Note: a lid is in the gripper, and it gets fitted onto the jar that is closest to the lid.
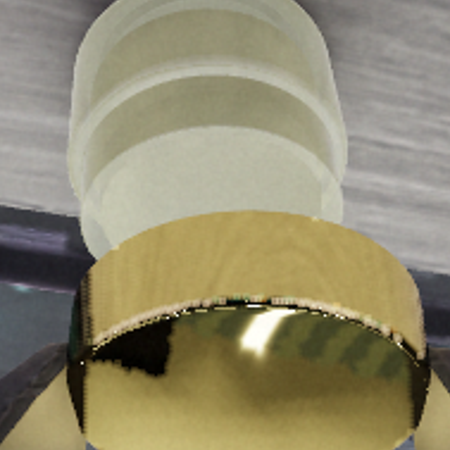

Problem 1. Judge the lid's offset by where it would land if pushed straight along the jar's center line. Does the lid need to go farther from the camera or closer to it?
Farther from the camera, by 5.7 mm.

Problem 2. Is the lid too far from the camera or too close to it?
Too close to the camera, by 5.7 mm.

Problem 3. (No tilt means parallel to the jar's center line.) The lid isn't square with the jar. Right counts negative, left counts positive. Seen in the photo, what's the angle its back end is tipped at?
3.8°

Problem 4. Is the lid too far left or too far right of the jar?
right

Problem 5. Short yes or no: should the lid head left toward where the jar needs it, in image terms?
Yes
